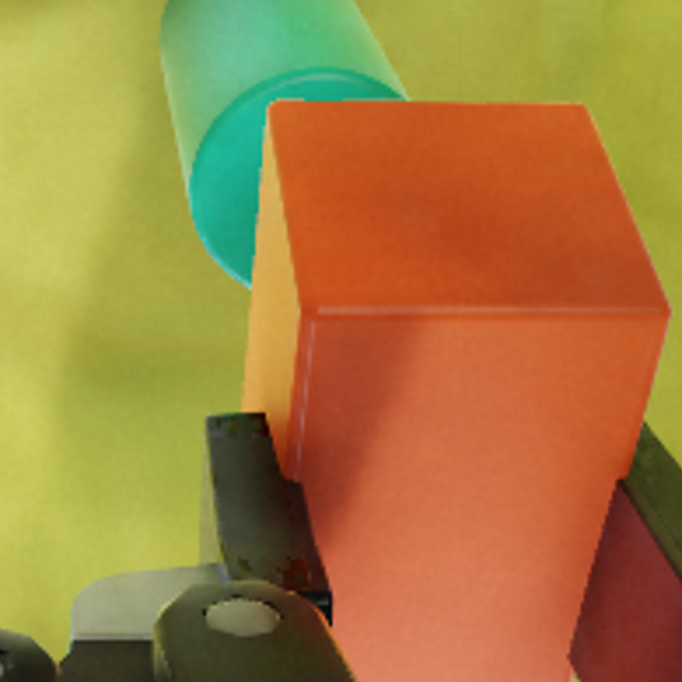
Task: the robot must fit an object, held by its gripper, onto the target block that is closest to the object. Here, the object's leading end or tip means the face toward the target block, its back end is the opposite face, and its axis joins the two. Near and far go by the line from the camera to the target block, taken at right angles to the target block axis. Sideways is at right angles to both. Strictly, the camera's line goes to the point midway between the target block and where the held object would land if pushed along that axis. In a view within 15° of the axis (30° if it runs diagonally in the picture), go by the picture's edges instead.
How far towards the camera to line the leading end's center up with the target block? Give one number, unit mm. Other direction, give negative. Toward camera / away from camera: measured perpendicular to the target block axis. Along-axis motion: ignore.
+5.6
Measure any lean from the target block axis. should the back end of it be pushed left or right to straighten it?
right
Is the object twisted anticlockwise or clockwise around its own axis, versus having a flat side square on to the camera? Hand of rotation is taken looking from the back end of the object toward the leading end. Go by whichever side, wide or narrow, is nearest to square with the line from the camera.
Clockwise
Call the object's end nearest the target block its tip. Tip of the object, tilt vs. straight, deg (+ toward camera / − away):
14°
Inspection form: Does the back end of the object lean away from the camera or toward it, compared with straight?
The back end leans 14° away from the camera.
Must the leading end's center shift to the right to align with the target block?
No
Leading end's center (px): (390, 347)
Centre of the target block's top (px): (314, 190)
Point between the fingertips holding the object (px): (409, 517)
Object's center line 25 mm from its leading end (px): (429, 535)
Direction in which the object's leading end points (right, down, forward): [-0.02, -0.62, 0.78]
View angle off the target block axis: 23°
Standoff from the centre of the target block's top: 31.3 mm
